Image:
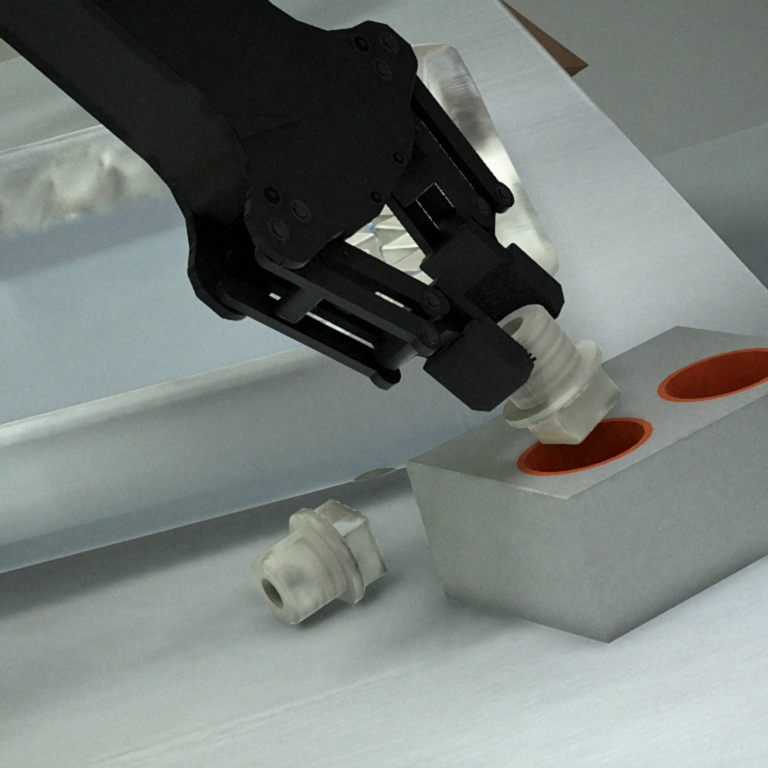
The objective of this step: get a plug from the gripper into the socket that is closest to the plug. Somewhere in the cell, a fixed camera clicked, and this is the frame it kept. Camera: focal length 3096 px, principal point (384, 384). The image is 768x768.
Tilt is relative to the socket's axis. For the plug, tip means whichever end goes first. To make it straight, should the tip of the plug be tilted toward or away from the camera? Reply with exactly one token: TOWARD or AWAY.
TOWARD
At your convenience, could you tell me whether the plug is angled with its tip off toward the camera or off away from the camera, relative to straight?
Away
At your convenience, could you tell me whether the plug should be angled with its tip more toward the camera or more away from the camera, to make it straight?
Toward
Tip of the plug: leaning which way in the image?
Right
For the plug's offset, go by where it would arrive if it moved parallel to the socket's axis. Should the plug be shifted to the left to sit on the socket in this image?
Yes
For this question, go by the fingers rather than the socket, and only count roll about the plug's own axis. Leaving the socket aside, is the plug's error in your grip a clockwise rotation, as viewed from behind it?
Yes
